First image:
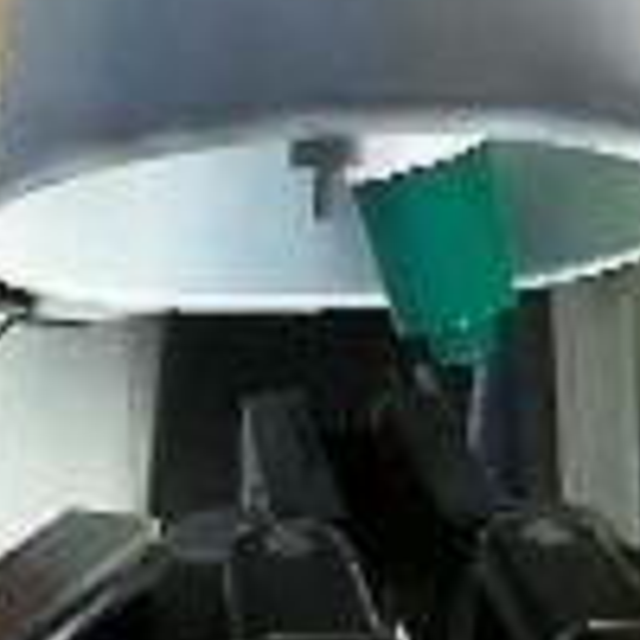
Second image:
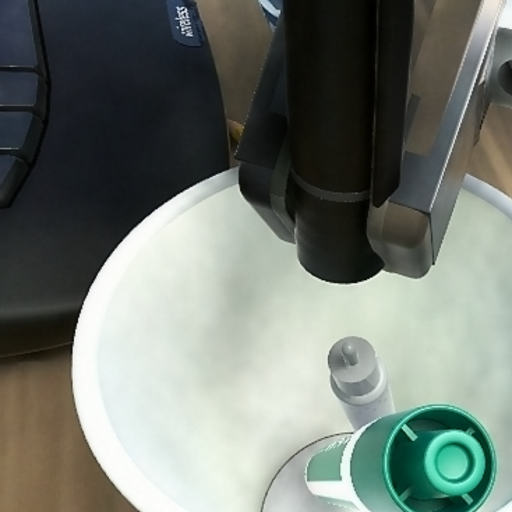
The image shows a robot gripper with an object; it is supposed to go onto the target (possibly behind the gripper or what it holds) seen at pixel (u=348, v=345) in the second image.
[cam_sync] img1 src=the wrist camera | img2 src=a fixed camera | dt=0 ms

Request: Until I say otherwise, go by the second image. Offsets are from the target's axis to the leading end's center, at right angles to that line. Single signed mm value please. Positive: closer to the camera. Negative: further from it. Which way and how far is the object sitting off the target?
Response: 3
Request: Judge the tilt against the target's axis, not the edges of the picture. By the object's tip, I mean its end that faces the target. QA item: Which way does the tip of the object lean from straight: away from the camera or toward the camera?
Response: The tip leans 3° toward the camera.
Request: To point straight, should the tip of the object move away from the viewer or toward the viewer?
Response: away
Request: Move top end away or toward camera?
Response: toward
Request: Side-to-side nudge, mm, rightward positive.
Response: 1 mm
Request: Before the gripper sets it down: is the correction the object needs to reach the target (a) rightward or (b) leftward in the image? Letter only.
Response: a
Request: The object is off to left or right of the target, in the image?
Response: Left
